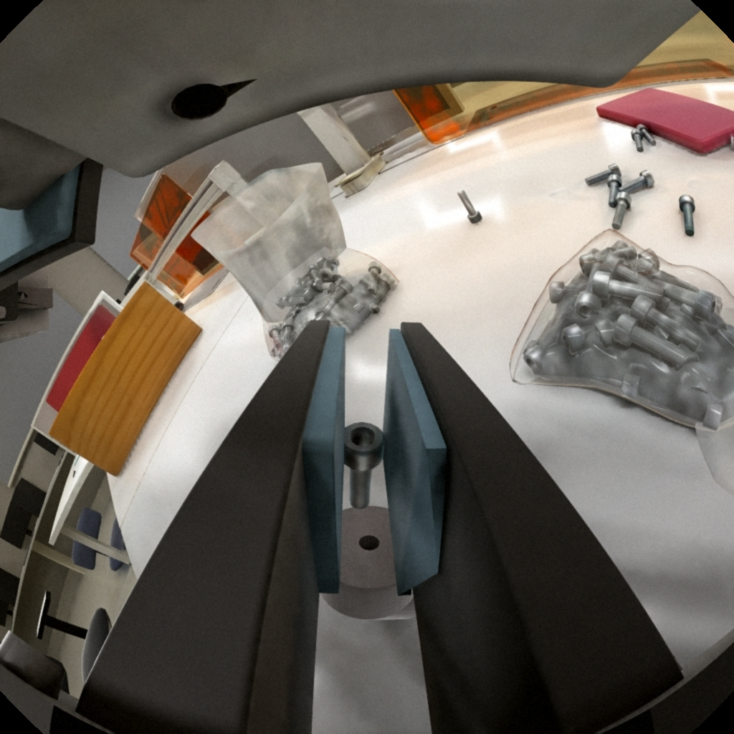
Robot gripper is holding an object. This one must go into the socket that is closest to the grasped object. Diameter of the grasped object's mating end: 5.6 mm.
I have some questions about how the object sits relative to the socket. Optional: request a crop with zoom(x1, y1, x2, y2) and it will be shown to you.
zoom(250, 380, 520, 650)
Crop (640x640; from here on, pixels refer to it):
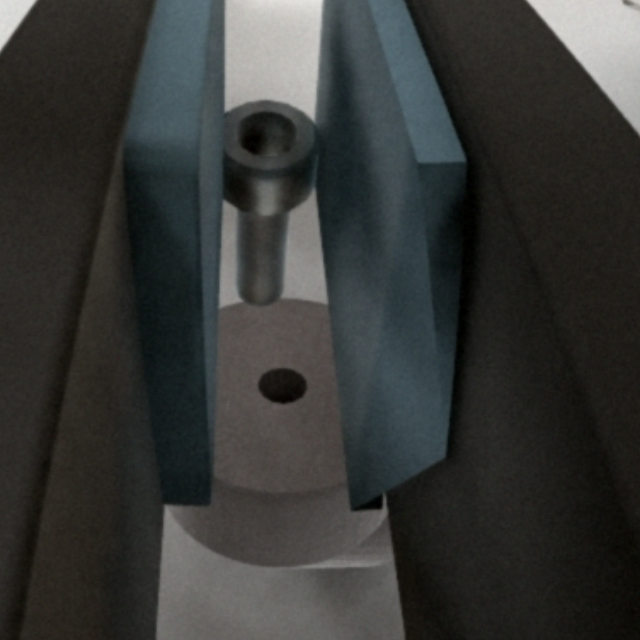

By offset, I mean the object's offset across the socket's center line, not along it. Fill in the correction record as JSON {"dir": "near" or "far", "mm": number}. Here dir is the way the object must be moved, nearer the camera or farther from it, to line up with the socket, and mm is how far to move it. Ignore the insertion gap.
{"dir": "far", "mm": 3}

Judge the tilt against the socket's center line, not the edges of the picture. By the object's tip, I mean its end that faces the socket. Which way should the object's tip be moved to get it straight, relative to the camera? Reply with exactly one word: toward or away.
toward

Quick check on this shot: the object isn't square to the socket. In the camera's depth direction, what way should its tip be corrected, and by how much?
Toward the camera, 15°

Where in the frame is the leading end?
[259, 288]

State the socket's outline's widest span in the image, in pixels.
49 px

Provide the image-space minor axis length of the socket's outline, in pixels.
35 px

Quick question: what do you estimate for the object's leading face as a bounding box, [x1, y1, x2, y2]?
[235, 268, 283, 308]

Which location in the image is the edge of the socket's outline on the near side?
[282, 403]

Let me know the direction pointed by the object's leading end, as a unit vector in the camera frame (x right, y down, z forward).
[-0.04, 0.82, 0.58]

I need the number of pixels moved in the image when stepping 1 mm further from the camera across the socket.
5.6

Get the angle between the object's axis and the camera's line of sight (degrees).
32°

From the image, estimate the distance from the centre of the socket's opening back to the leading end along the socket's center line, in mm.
20 mm

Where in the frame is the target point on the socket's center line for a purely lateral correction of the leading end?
[287, 273]

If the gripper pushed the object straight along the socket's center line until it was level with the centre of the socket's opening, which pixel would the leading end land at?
[257, 399]
